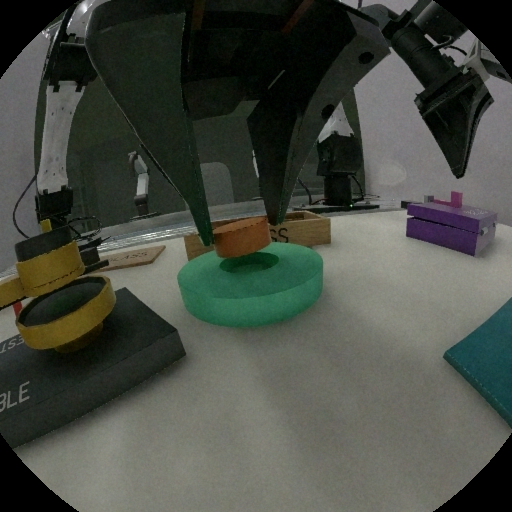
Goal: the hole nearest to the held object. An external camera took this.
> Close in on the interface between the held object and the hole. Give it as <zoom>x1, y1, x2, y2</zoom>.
<zoom>200, 200, 320, 320</zoom>
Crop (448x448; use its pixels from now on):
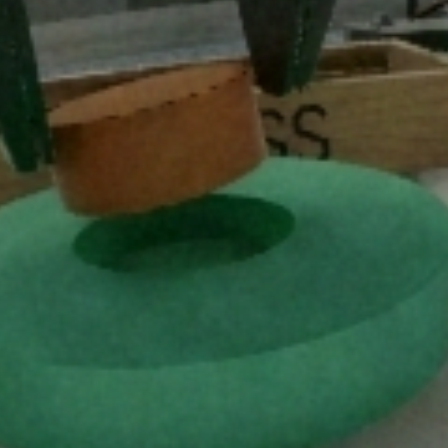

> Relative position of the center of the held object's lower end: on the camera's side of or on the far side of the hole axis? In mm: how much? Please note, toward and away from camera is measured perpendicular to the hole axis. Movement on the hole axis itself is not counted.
5.3 mm to the far side

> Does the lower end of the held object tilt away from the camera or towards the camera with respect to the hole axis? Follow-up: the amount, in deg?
1° towards

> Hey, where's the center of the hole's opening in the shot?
[183, 229]

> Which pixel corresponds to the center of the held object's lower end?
[164, 177]

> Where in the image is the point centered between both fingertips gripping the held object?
[170, 143]

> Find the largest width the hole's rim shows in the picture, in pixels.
225

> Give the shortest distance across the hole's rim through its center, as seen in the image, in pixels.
75

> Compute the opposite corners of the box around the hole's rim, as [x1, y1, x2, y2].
[72, 194, 295, 273]

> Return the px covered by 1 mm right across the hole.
6.0

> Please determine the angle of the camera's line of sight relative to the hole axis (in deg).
71

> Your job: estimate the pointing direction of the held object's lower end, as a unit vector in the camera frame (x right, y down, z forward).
[0.23, 0.93, 0.29]

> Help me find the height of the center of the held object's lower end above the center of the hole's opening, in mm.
7.8

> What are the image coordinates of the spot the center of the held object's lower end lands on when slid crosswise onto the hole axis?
[178, 184]

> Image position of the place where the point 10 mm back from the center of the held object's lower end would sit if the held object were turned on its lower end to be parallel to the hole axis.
[157, 119]
